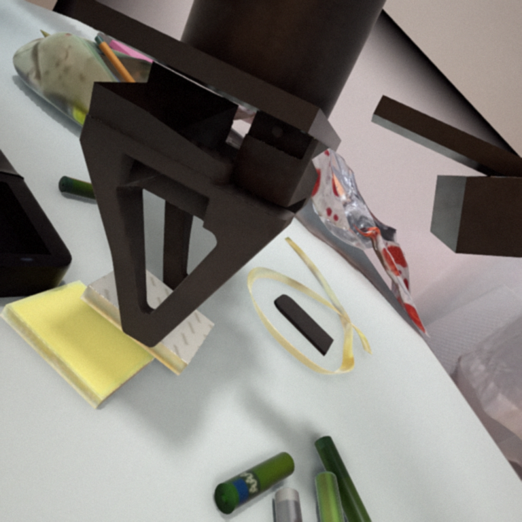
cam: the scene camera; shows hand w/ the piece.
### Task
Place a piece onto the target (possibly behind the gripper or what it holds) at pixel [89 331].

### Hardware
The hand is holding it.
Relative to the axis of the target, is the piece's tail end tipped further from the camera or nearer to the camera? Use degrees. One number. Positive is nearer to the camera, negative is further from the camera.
1

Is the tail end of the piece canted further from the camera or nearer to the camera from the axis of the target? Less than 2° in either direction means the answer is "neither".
neither

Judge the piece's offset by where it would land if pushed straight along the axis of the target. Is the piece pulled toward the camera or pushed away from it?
pushed

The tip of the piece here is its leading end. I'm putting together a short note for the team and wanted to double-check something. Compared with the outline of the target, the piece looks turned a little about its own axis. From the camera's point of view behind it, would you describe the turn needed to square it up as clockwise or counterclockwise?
Clockwise

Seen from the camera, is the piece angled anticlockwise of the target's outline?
Yes

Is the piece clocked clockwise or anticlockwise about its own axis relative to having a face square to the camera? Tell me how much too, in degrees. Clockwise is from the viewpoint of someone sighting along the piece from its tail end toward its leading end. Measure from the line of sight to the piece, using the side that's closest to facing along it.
Clockwise, 6°
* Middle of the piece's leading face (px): (149, 318)
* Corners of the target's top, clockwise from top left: (6, 305), (80, 280), (156, 353), (101, 398)
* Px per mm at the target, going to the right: 2.5
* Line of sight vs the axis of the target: 49°
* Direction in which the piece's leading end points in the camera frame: [-0.61, 0.72, 0.33]
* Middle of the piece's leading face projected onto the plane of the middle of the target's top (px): (135, 335)
